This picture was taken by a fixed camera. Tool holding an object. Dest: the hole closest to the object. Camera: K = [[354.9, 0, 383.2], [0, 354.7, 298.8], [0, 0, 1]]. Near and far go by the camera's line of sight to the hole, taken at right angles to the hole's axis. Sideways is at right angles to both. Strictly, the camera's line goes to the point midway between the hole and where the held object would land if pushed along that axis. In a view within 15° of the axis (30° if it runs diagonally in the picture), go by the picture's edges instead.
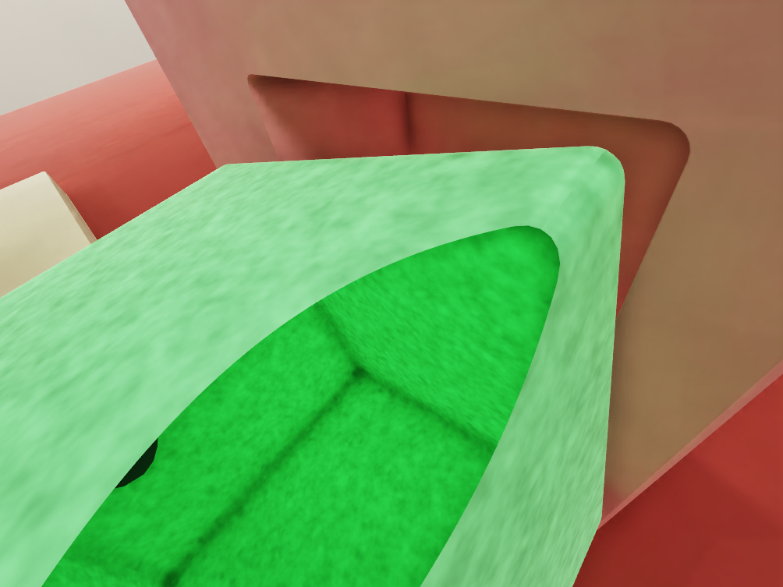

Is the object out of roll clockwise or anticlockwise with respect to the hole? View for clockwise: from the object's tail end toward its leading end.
Anticlockwise
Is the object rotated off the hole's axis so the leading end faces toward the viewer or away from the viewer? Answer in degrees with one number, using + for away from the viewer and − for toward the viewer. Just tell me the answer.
1
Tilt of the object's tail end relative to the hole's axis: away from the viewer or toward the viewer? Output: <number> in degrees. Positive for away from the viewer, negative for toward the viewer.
-1
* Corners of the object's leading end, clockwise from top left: [230, 159], [637, 131], [605, 511], [361, 369]
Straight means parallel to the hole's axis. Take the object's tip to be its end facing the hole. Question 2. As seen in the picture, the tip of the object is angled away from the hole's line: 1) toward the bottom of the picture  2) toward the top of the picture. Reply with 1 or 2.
2
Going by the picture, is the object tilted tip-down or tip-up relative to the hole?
tip-up
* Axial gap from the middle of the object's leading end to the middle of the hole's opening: 5.7 mm
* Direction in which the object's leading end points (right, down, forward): [0.64, -0.65, 0.41]
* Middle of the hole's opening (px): [408, 281]
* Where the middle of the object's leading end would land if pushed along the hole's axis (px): [432, 305]
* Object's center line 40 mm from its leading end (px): [187, 574]
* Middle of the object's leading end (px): [409, 328]
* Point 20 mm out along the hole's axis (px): [315, 363]
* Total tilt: 4°
